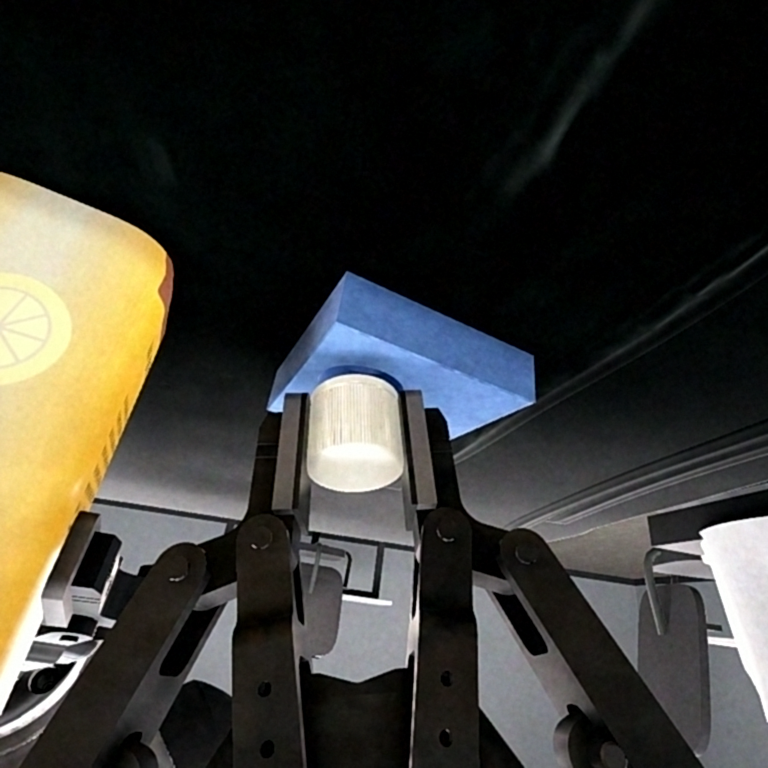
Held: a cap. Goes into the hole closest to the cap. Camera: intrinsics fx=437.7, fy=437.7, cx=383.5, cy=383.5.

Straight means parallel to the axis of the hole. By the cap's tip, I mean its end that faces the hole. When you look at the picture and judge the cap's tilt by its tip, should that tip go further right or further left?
The tip should go further right.

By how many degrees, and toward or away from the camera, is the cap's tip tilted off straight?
12.4 degrees, away from the camera.

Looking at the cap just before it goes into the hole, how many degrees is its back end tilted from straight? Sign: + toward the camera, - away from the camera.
+12.4°

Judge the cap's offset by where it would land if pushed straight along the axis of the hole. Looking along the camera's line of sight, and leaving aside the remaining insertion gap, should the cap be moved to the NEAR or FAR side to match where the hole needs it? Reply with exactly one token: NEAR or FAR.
FAR
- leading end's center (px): (354, 402)
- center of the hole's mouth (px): (360, 387)
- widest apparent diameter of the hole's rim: 87 px
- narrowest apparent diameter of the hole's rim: 39 px
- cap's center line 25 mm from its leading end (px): (356, 470)
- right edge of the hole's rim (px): (403, 394)
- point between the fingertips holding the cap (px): (354, 423)
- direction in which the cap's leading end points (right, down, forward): [-0.06, -0.78, 0.63]
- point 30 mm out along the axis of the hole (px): (347, 465)
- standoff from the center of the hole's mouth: 13 mm
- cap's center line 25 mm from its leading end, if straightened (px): (341, 476)
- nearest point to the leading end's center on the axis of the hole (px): (355, 419)
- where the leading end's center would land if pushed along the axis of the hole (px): (360, 368)
